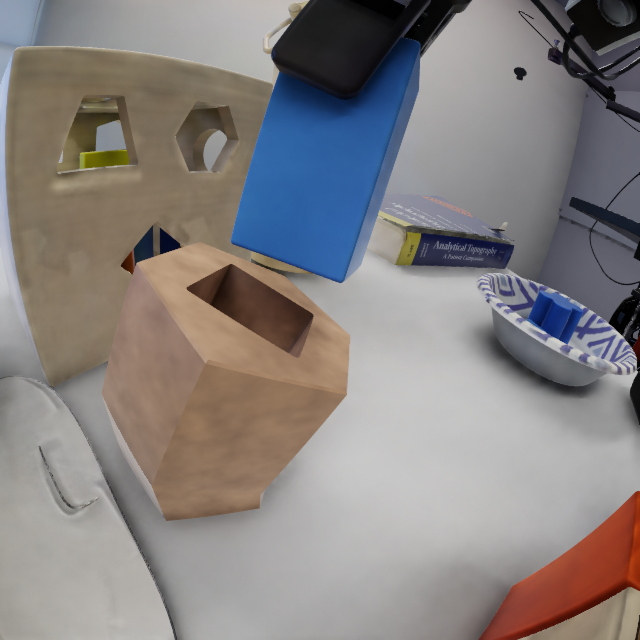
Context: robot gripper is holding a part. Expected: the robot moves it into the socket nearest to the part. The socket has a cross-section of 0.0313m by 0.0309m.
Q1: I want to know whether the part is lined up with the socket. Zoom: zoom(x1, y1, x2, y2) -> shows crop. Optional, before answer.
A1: zoom(50, 70, 440, 460)
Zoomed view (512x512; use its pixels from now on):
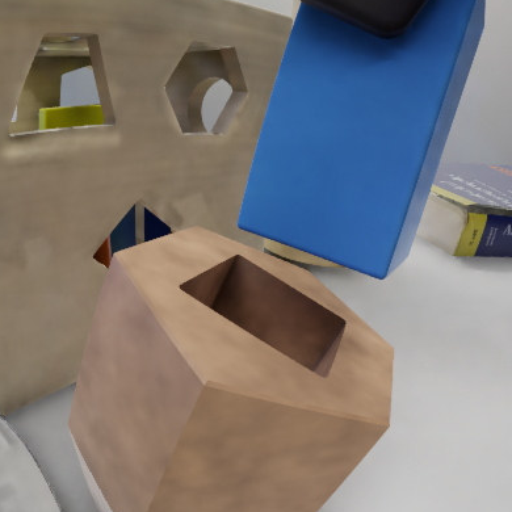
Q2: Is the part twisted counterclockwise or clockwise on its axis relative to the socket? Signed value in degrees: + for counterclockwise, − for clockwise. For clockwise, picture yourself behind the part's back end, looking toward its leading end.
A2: -10
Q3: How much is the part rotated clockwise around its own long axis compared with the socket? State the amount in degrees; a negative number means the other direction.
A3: +10
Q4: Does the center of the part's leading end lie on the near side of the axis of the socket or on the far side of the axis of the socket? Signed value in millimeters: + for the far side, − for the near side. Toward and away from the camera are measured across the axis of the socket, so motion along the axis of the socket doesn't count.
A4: +7
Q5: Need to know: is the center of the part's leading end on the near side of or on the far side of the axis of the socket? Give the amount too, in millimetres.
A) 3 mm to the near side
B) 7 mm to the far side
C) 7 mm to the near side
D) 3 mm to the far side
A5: B
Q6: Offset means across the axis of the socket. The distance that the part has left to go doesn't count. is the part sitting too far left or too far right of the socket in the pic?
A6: too far right
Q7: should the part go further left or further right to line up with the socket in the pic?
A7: further left
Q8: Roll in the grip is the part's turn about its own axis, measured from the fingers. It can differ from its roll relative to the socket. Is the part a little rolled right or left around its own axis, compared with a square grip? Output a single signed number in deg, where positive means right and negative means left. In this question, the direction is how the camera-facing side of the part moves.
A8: -10
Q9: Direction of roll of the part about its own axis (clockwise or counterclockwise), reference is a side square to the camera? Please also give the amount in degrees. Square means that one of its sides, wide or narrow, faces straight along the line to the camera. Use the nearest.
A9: clockwise, 16°
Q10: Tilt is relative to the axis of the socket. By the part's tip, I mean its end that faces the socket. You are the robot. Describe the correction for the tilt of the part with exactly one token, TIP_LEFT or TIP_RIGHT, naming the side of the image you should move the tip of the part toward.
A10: TIP_LEFT
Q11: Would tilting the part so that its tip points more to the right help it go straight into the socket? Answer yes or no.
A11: no
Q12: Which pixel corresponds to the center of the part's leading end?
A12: (330, 244)
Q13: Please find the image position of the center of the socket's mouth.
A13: (274, 306)
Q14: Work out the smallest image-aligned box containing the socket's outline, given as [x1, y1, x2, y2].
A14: [176, 253, 348, 380]
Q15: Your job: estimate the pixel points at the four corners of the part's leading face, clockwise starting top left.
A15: (233, 228), (295, 218), (408, 259), (383, 283)
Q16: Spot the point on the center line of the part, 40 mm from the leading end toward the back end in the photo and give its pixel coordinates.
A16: (389, 61)
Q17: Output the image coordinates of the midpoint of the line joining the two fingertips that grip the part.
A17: (354, 44)
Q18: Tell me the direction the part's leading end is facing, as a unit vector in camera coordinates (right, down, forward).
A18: [-0.30, 0.88, 0.36]
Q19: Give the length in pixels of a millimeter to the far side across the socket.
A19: 2.0
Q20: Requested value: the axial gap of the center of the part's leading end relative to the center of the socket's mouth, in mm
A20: 16 mm
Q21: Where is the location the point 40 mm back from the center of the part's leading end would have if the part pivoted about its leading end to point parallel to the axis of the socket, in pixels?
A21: (435, 81)
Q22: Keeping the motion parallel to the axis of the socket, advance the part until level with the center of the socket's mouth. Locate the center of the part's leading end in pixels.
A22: (294, 304)
